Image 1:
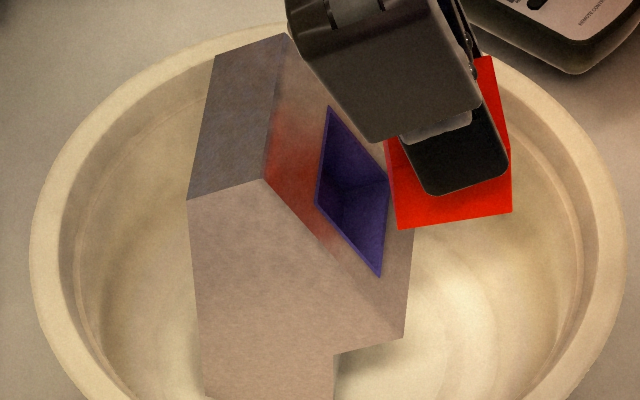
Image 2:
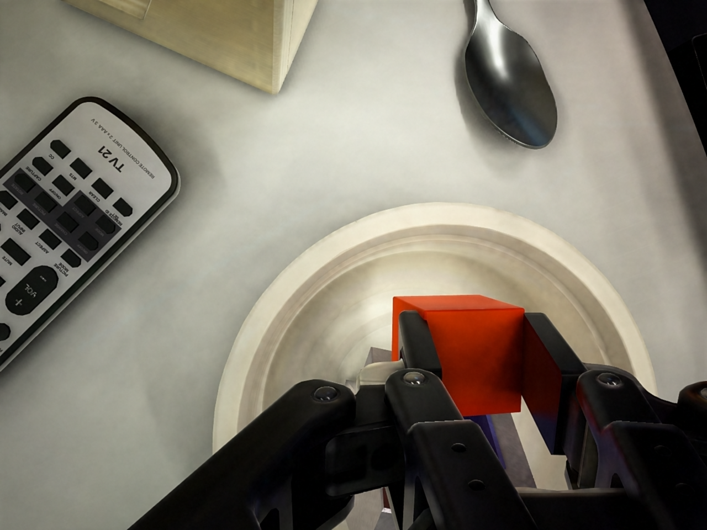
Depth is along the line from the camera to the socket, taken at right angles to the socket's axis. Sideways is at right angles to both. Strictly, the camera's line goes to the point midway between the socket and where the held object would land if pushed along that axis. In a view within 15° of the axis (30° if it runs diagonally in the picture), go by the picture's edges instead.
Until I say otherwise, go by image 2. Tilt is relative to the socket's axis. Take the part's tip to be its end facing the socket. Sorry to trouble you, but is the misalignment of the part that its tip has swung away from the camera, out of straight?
No

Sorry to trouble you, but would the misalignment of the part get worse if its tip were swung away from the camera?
No

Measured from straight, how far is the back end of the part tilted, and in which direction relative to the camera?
18°, away from the camera

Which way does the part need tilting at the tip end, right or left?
Left

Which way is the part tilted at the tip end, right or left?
Right

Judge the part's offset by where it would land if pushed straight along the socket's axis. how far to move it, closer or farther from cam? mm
farther, 7.7 mm

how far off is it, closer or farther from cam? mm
closer, 7.7 mm
